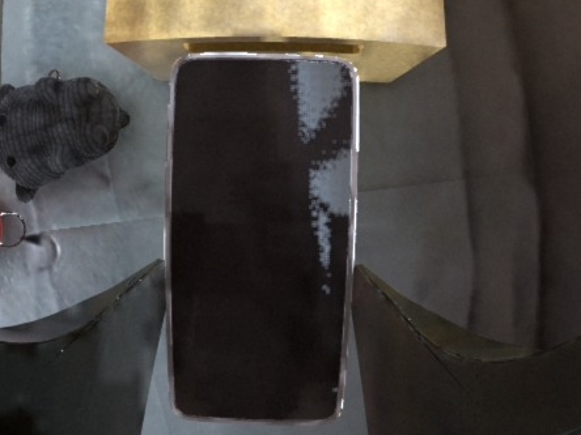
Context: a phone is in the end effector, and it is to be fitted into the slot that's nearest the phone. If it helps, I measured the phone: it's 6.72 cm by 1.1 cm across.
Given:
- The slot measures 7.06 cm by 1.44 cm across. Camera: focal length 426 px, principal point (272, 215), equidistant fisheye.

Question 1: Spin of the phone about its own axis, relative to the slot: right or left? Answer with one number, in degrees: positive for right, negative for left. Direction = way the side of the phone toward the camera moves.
0
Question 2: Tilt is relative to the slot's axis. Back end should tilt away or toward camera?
away
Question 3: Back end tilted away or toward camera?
toward
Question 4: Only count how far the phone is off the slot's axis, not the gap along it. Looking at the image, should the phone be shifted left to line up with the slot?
No
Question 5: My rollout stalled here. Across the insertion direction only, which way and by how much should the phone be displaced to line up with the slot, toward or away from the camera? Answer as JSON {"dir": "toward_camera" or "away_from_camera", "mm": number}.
{"dir": "away_from_camera", "mm": 13.8}
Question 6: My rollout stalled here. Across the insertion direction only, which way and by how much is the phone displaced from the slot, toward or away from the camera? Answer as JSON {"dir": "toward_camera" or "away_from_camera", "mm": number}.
{"dir": "toward_camera", "mm": 13.8}
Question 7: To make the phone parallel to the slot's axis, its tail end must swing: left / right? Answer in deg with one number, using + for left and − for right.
-1
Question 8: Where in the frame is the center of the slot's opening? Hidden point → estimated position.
(273, 46)
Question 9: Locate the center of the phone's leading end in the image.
(264, 56)
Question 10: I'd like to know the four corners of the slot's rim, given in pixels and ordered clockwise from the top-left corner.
(182, 43), (365, 45), (357, 54), (189, 52)
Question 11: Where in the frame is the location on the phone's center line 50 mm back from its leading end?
(260, 193)
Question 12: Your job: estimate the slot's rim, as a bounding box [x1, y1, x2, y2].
[182, 43, 365, 54]
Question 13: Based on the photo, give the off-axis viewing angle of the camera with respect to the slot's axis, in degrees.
75°
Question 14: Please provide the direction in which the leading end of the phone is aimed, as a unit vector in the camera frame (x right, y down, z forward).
[0.03, -1.00, -0.06]
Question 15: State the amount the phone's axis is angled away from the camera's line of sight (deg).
72°
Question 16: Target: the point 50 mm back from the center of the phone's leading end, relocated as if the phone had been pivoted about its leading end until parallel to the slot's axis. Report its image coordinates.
(263, 193)
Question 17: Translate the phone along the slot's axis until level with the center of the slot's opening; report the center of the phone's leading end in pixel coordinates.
(264, 36)
